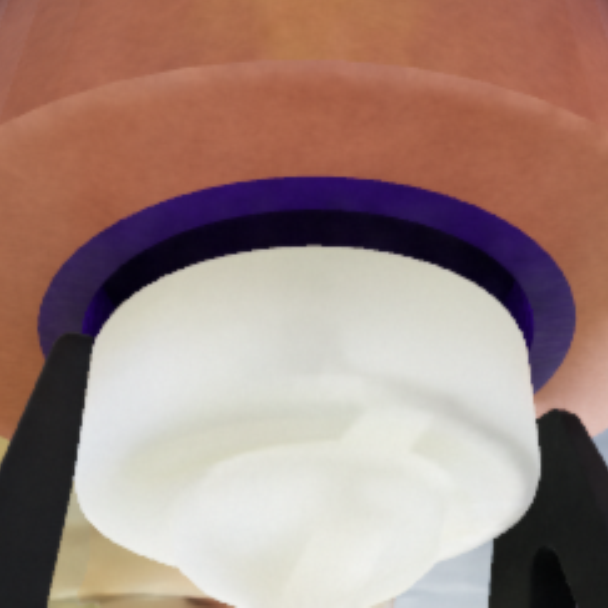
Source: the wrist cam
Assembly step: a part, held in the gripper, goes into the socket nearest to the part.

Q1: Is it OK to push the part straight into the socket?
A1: Not yet. Move the part 0.26 cm toward the viewer. Then push it straight in.

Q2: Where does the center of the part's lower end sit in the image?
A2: (310, 369)

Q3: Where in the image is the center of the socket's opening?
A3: (310, 352)

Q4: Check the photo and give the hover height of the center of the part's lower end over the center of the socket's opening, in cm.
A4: 0.10 cm

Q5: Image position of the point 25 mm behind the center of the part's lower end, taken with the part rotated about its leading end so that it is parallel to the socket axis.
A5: (307, 584)

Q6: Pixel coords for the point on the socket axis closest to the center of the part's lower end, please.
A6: (310, 359)

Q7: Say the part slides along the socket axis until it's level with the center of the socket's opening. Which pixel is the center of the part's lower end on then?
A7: (310, 362)
